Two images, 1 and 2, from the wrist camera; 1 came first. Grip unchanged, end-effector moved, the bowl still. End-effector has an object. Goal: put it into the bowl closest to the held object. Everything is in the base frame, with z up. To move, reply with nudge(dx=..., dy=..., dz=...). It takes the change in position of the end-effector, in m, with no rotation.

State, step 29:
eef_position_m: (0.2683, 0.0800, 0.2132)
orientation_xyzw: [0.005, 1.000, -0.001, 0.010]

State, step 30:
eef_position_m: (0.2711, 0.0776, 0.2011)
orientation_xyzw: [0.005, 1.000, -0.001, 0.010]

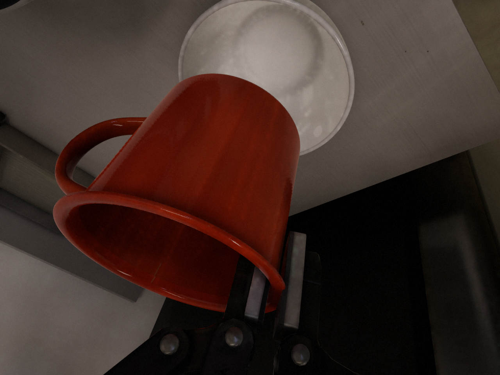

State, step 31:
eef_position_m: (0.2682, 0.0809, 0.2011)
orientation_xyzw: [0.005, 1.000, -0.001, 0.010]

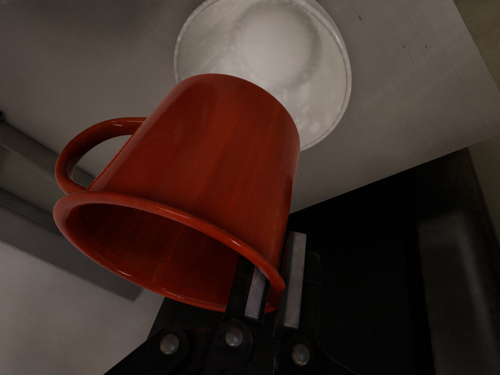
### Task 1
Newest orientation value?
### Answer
[0.005, 1.000, -0.001, 0.010]
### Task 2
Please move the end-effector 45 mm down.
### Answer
nudge(dx=0.0000, dy=0.0000, dz=-0.0450)
